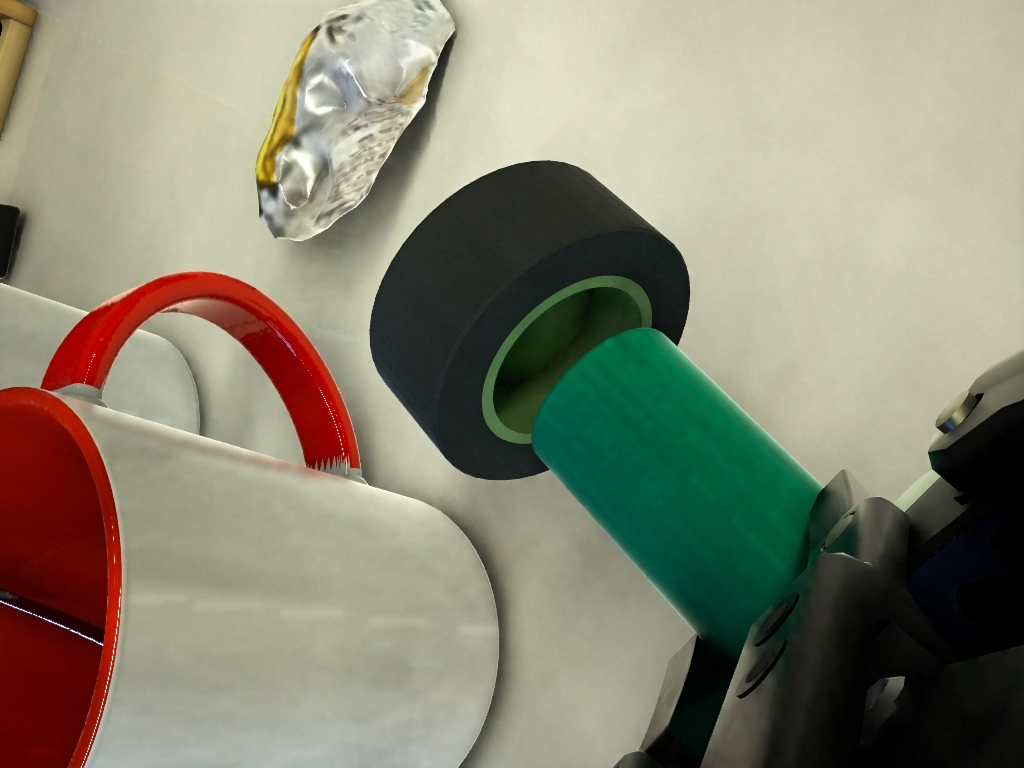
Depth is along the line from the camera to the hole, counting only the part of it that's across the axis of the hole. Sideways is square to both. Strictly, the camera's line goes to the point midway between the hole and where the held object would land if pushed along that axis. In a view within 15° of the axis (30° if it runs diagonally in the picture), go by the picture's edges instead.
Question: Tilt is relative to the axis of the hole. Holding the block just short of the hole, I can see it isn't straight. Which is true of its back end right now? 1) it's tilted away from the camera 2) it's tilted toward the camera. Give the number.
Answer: 1
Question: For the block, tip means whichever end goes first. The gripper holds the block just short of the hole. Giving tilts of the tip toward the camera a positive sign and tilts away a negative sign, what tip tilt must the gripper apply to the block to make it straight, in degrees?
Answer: -7.2°
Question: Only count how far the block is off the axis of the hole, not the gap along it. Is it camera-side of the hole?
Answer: No.
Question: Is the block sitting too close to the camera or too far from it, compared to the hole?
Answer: Too far
